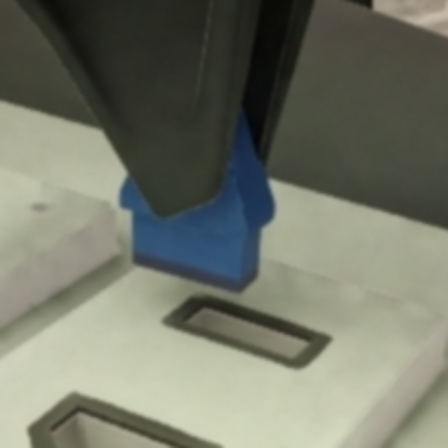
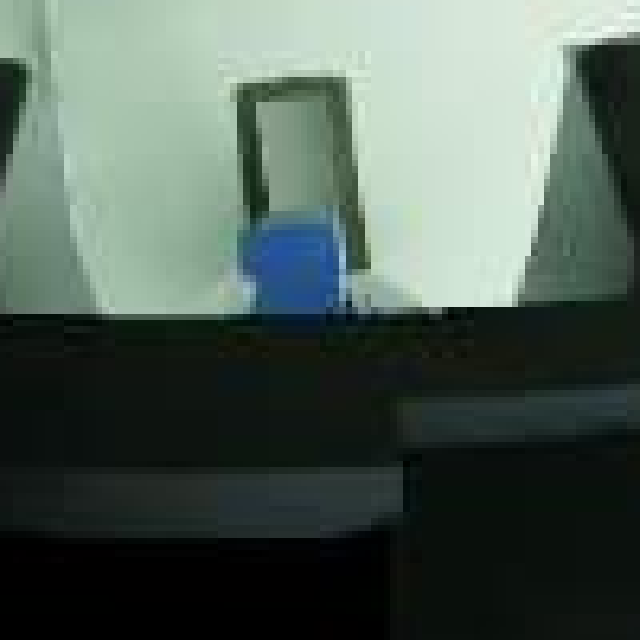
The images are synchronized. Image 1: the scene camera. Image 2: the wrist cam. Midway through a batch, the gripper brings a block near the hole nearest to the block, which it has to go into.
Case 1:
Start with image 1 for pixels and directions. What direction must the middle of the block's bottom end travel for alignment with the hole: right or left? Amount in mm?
Right, 8.7 mm
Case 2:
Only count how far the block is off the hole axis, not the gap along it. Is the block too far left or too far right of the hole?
left
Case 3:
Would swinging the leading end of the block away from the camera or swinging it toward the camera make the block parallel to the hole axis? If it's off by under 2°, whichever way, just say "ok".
ok
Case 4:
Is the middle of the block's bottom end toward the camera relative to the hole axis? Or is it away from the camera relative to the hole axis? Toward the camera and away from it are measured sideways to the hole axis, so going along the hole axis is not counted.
Away
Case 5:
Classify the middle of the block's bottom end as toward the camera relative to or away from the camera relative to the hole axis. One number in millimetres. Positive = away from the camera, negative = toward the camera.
5.5
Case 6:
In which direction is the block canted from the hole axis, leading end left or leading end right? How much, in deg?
Right, 1.4°
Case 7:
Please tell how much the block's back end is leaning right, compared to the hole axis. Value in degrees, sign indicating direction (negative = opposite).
-1.4
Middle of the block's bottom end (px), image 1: [195, 270]
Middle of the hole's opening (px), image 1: [247, 329]
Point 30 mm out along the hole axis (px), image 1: [264, 140]
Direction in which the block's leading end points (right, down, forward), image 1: [-0.08, 0.82, 0.57]
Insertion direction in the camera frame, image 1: [-0.10, 0.82, 0.57]
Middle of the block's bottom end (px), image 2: [302, 294]
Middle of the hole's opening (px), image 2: [301, 187]
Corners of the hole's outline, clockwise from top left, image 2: [256, 103], [327, 96], [346, 269], [276, 275]
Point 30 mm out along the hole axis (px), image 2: [299, 258]
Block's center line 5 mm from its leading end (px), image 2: [303, 308]
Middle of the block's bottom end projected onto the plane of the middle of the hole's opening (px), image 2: [303, 277]
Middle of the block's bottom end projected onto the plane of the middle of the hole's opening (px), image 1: [192, 308]
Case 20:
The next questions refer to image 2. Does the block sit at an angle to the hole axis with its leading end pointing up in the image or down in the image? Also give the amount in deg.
Up, 1.3°
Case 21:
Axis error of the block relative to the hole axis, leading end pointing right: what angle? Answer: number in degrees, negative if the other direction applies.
-0.5
